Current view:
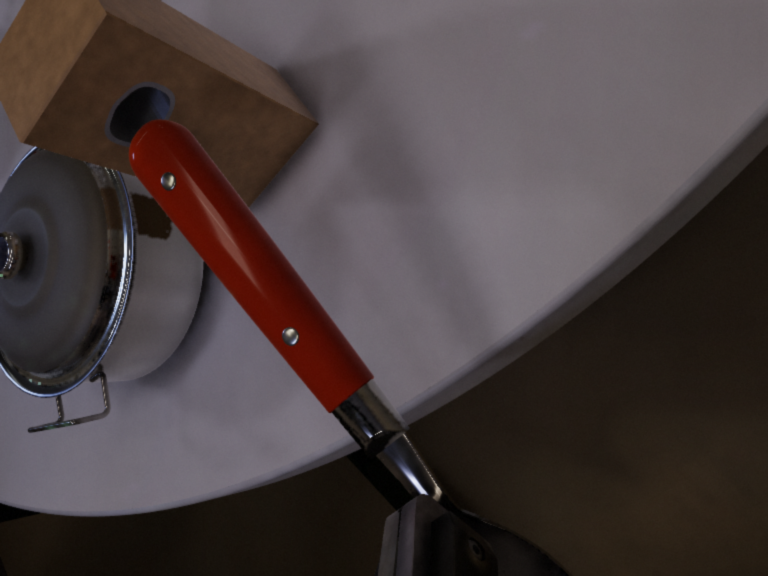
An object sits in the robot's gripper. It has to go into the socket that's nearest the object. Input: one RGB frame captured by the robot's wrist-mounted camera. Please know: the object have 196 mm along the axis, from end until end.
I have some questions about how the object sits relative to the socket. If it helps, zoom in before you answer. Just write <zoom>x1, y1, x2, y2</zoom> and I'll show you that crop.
<zoom>50, 0, 410, 360</zoom>
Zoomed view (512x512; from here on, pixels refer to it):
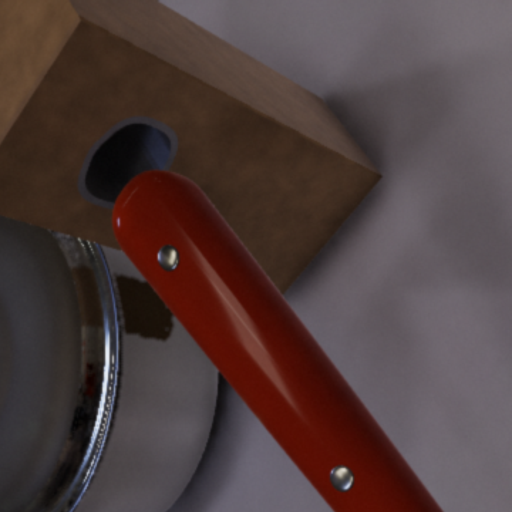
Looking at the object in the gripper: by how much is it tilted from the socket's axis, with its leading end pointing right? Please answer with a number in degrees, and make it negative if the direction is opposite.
-7
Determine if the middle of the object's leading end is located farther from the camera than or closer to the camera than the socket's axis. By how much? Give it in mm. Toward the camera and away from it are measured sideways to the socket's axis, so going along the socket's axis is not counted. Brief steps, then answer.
Leading end at (134, 184), socket at (128, 164)
Gap along the axis ≈ 14.3 mm
Pushed straight in, it lands at (105, 137)
Its miss has a component of 34.7 px closer to the camera
Scale that way ≈ 4.22 px/mm
Offset = 34.7 / 4.22 = 8.2 mm
Answer: 8.2 mm closer
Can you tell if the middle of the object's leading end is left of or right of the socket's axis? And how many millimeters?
1.0 mm left
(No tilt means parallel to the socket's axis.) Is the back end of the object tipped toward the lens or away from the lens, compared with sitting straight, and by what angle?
Away from the lens, 16°
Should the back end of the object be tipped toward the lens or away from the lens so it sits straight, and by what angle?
Toward the lens, 16°
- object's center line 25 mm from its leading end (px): (214, 286)
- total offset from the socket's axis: 8.3 mm
